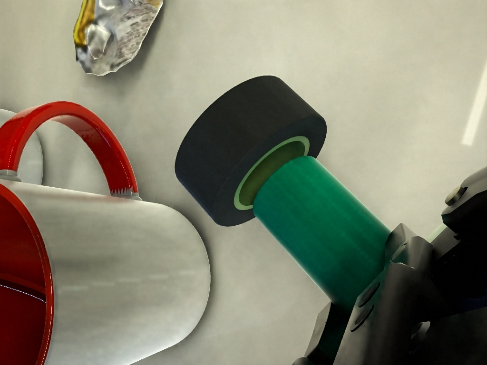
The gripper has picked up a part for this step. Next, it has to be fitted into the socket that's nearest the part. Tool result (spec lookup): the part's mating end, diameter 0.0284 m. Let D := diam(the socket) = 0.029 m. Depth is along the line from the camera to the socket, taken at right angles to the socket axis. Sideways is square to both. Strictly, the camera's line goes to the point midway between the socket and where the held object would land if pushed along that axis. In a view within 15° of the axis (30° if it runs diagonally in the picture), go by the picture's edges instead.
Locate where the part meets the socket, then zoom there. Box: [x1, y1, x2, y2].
[190, 60, 440, 310]
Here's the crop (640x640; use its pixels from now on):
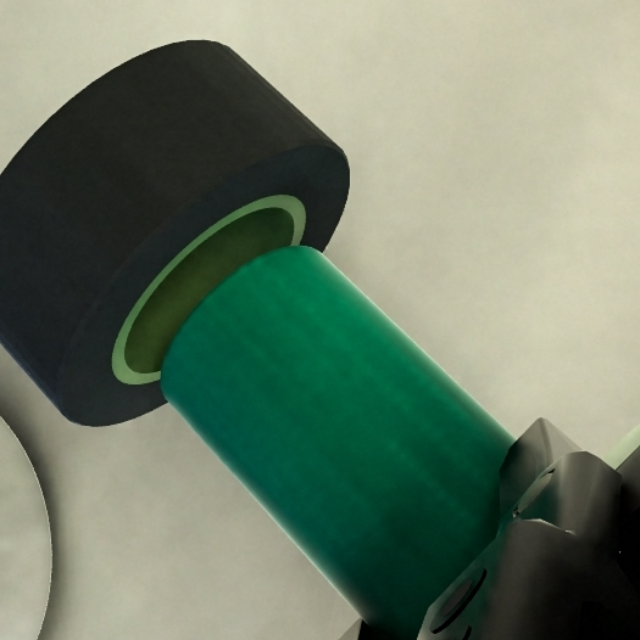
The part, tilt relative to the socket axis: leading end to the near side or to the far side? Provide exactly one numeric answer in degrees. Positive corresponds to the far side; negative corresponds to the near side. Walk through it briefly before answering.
Leading end at (241, 324)
30 mm back along its center line: (394, 483)
If it were straight, that would be at (399, 486)
The difference has a component of 5.0 px to the near side
At about 1.56 px/mm, that's 5.0 / 1.56 = 3.2 mm
Its rear end leans asin(3.2 / 30) = 6° that way, so its leading end points to the far side
So: 6
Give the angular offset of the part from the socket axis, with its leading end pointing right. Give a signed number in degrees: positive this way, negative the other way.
0
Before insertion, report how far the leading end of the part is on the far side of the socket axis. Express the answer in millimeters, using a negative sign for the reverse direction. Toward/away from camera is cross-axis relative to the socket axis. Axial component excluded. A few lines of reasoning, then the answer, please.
Leading end at (241, 324), socket at (211, 292)
Gap along the axis ≈ 4.0 mm
Pushed straight in, it lands at (222, 305)
Its miss has a component of 16.7 px to the far side
Scale that way ≈ 2.72 px/mm
Offset = 16.7 / 2.72 = 6.1 mm
So: 6.1
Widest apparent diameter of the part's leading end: 213 px
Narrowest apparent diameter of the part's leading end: 93 px
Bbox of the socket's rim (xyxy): [124, 207, 294, 373]
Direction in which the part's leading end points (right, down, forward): [-0.59, -0.65, 0.49]
